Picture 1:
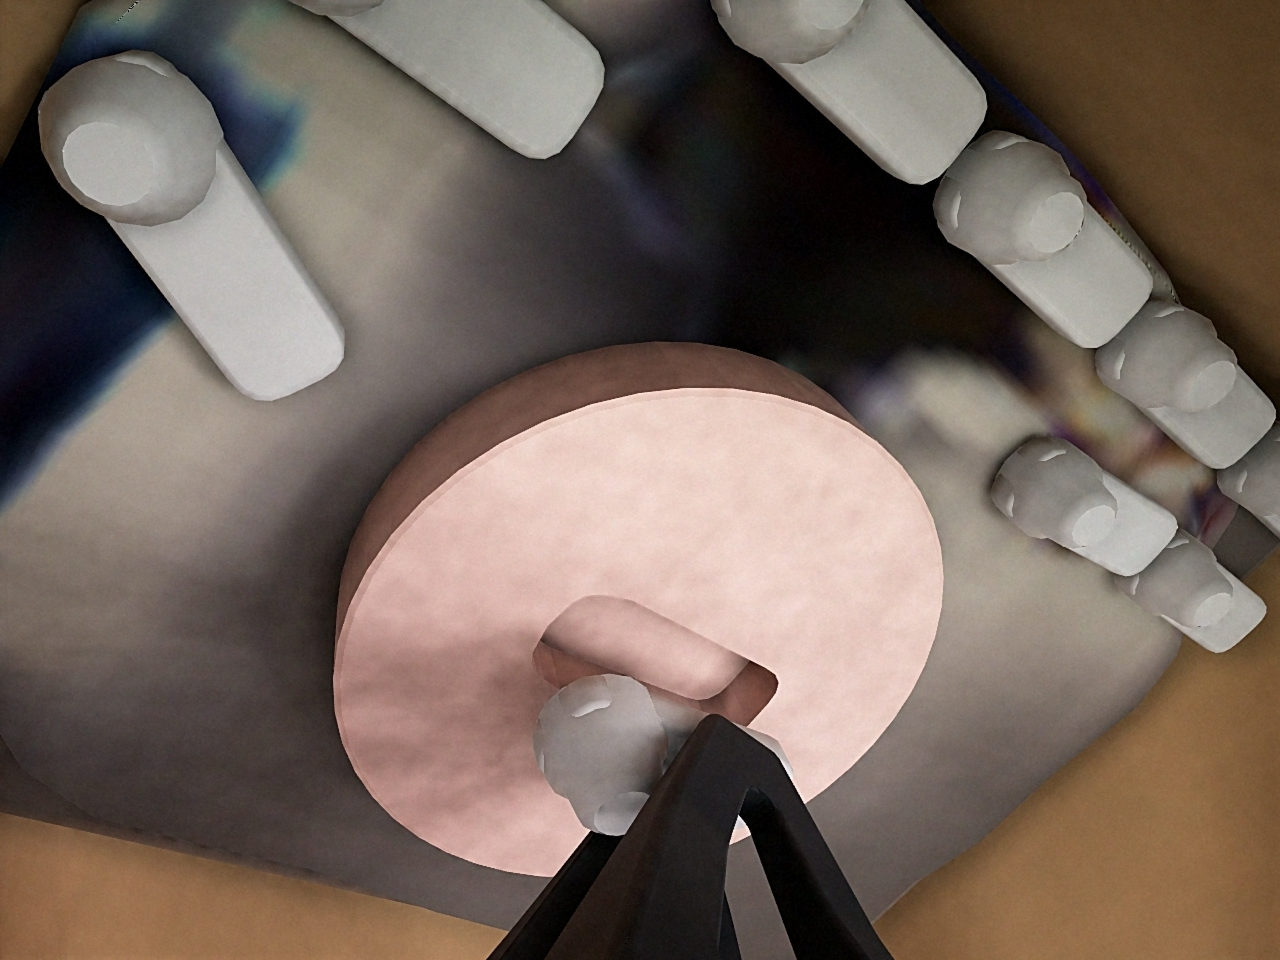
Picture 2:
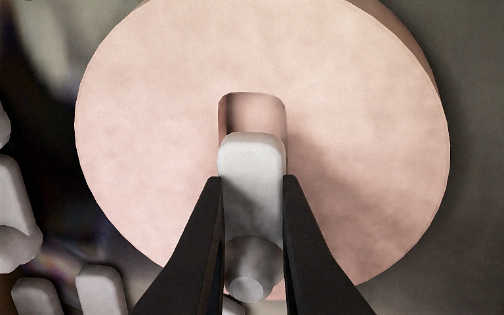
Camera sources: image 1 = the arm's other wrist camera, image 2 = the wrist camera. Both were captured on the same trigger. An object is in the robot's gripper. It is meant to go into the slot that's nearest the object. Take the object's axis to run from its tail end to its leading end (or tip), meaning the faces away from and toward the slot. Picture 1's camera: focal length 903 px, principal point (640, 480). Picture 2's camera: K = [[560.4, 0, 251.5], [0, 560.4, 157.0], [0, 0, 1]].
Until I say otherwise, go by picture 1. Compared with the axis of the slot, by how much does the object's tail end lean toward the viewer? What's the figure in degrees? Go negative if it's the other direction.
-1.7
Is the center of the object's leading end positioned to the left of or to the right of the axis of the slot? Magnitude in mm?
Left, 3.9 mm
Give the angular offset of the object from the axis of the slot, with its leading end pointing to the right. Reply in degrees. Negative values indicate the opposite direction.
-1.4
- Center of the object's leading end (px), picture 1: (660, 737)
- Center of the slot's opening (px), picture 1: (660, 673)
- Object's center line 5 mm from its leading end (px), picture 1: (669, 760)
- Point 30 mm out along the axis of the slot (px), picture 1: (713, 808)
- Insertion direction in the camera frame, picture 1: [-0.24, -0.50, 0.83]
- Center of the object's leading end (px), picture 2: (255, 204)
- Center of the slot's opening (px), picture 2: (253, 167)
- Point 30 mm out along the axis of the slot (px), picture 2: (235, 233)
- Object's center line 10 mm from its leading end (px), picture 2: (250, 226)
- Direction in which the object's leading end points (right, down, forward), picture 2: [0.16, -0.50, 0.85]
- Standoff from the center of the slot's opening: 13.9 mm
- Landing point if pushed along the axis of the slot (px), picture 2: (263, 176)
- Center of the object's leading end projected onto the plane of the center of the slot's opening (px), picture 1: (639, 679)
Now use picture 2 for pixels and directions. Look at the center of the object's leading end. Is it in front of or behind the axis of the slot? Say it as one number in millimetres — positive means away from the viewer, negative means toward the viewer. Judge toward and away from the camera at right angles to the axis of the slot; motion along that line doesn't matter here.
2.0
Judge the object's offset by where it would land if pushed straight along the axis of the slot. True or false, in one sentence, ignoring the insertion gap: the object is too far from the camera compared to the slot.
True, it is too far from the camera.
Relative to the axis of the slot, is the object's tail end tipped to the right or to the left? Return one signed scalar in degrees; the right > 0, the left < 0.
-0.6
